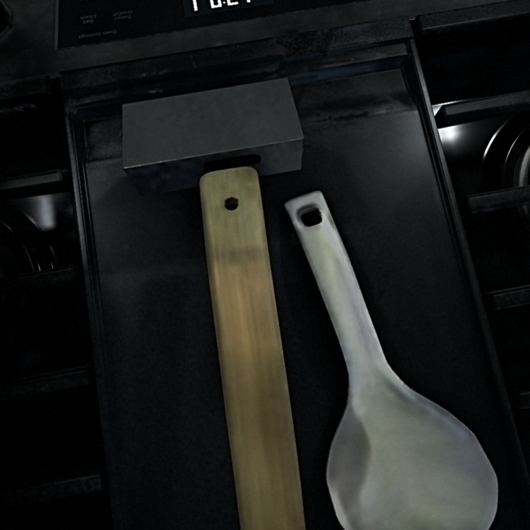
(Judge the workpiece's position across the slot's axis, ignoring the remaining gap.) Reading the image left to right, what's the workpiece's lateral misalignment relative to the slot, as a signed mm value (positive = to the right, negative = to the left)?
-2 mm

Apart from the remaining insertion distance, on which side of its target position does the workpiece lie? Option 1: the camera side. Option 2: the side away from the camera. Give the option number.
1

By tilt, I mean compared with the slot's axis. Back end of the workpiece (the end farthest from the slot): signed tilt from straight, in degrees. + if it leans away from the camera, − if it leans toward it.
4°

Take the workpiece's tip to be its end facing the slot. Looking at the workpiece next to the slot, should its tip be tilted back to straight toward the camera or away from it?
Its tip should be tilted back away from the camera.

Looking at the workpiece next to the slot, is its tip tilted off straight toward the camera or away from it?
Its tip is tilted off toward the camera.
